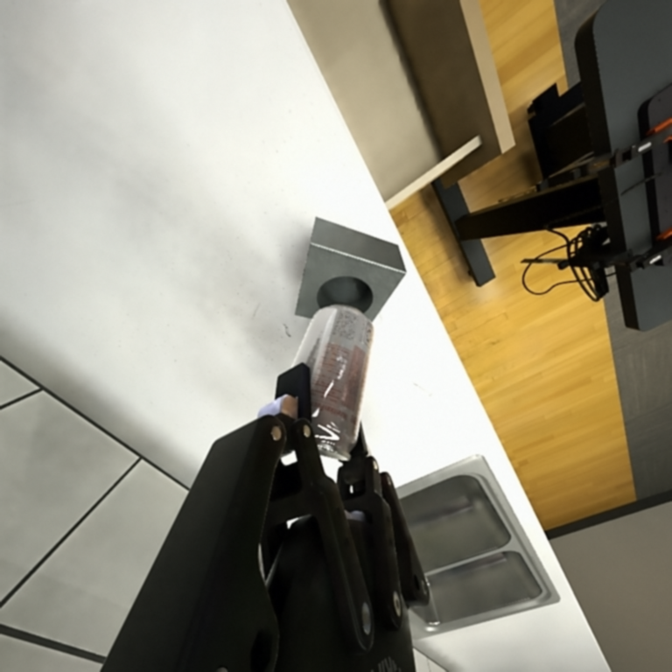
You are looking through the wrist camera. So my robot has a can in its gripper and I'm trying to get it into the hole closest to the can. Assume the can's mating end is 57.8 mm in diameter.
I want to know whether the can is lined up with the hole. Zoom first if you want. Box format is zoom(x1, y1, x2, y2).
zoom(230, 230, 480, 480)
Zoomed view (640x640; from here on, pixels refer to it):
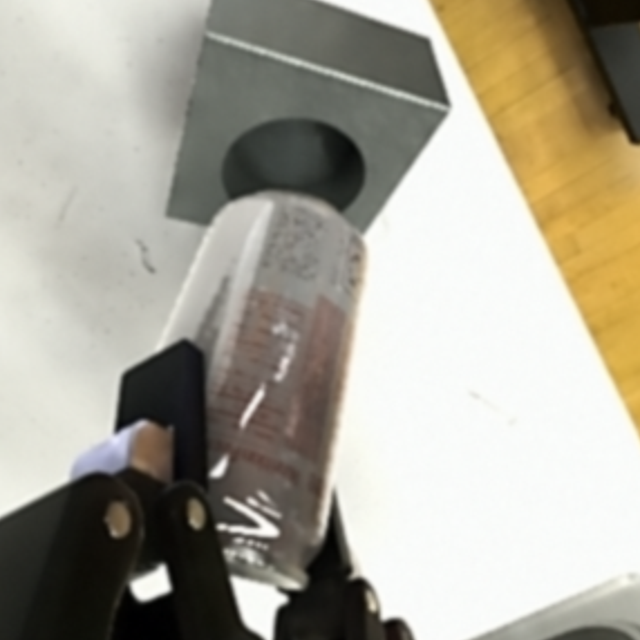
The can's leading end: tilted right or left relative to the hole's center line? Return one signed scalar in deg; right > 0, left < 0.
13
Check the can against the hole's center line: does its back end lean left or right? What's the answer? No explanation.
left
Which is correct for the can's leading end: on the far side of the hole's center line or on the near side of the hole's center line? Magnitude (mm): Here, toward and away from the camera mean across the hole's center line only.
near side, 4.6 mm
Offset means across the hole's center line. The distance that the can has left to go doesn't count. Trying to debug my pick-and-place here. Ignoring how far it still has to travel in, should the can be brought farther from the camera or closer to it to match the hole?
Farther
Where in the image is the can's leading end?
(293, 236)
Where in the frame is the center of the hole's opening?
(293, 178)
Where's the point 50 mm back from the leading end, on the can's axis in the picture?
(257, 359)
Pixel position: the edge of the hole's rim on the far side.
(293, 227)
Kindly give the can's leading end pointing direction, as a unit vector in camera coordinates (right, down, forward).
[0.25, -0.79, 0.57]
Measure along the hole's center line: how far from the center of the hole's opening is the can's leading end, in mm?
35.7 mm
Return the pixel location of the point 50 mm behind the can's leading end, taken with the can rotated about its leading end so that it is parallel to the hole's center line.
(293, 361)
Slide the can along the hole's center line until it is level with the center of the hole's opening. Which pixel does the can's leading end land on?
(293, 169)
